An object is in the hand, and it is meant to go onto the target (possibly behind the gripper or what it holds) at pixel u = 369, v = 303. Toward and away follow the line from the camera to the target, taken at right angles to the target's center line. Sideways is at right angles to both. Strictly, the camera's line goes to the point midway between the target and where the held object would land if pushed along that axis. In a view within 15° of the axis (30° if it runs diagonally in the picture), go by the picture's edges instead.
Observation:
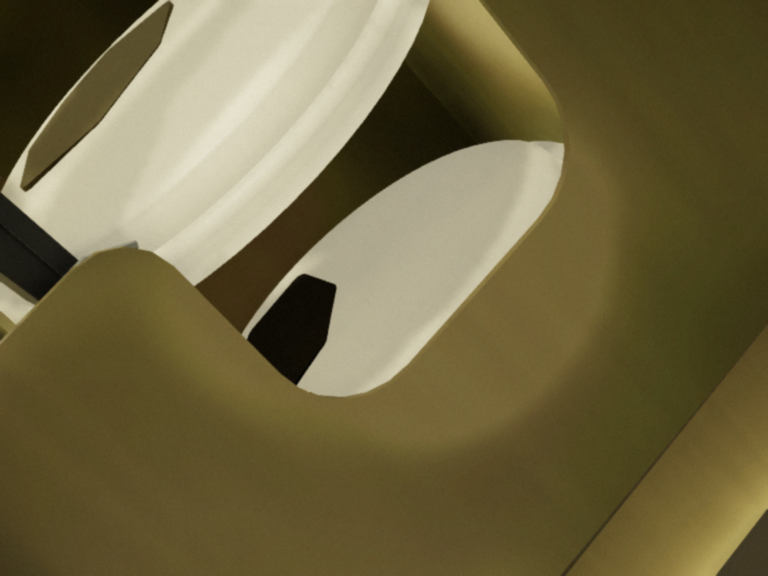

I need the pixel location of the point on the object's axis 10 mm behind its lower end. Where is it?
(169, 87)
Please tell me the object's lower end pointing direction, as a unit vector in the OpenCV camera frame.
[0.62, 0.63, 0.47]
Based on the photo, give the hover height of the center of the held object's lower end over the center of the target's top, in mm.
41.6 mm
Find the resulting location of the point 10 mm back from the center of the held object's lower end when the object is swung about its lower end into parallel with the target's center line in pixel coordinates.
(170, 85)
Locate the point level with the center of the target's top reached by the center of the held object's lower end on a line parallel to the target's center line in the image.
(371, 302)
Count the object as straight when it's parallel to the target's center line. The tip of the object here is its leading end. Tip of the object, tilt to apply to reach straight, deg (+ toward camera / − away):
5°
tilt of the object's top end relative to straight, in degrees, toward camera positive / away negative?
+5°
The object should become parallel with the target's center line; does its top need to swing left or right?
right
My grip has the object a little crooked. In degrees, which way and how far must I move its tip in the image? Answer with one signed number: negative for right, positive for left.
2°
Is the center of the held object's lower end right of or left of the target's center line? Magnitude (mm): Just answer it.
right, 0.3 mm
